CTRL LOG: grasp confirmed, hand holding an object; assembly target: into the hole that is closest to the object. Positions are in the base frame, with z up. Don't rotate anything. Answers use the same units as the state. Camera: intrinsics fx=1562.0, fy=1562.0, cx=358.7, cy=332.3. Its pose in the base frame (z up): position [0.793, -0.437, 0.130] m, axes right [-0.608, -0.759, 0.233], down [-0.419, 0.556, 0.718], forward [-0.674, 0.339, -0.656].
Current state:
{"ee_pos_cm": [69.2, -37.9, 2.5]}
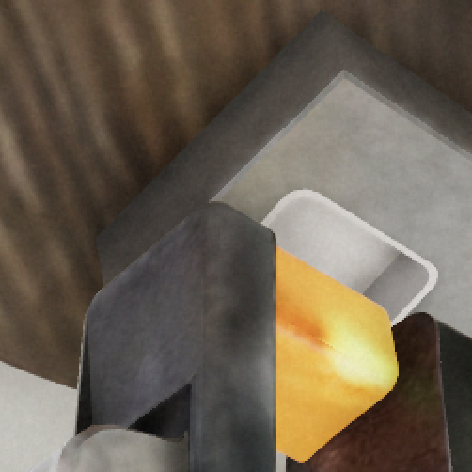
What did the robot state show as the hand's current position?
[69.2, -37.9, 2.5]
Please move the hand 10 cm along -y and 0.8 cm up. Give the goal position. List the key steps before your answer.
Now at [69.2, -37.9, 2.5]
Move by [0.0, -10.0, 0.8]
x: 69.2 + 0.0 = 69.2
y: -37.9 - 10.0 = -47.9
z: 2.5 + 0.8 = 3.3
Answer: [69.2, -47.9, 3.3]
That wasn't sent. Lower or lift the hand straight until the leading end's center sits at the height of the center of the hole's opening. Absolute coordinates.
[69.2, -37.9, 1.3]
